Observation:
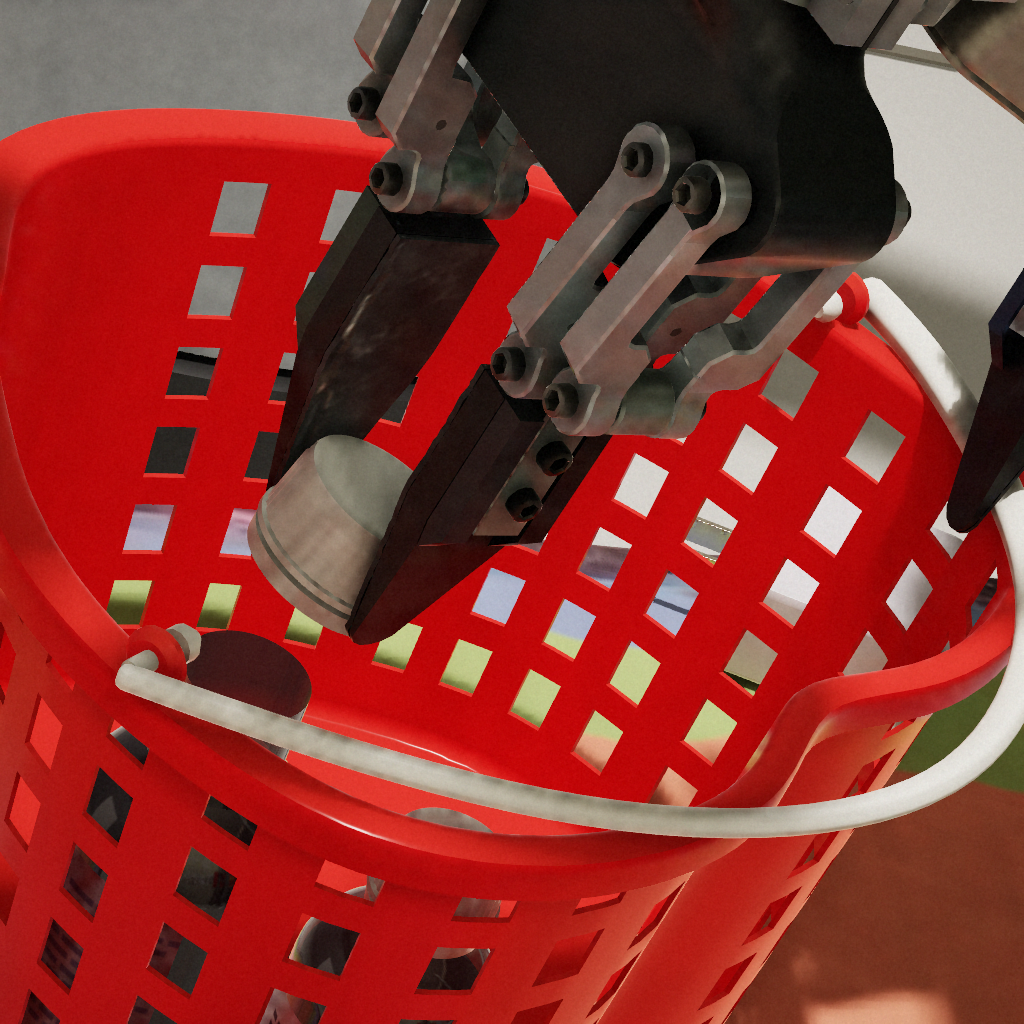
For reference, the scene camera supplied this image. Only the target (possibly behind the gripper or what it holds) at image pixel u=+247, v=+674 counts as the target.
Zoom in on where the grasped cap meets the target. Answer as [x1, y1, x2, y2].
[90, 420, 470, 800]
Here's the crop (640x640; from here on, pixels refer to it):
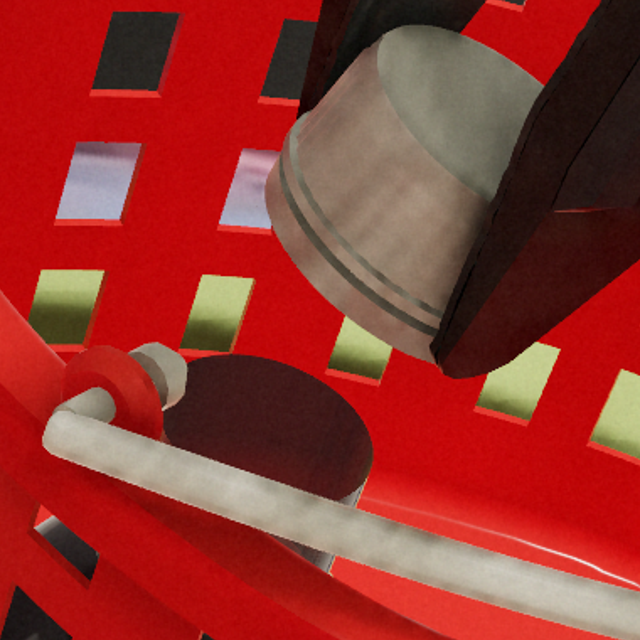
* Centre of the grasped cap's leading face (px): (386, 262)
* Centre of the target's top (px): (265, 428)
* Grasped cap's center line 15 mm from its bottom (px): (474, 154)
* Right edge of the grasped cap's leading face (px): (506, 347)
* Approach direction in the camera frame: [-0.32, 0.76, 0.56]
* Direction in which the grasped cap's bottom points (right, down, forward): [-0.58, 0.69, 0.43]
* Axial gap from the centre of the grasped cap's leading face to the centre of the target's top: 18.7 mm
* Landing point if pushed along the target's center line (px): (329, 406)

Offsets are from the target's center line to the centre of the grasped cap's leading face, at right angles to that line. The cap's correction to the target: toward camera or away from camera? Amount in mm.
Toward camera, 7.0 mm.

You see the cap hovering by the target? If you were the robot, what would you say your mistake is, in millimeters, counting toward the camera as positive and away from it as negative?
-7.0 mm

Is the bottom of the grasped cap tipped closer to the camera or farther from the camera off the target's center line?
Closer

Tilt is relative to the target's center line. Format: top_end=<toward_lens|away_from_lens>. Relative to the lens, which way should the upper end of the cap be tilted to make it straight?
top_end=toward_lens

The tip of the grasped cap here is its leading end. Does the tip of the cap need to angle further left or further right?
Further right
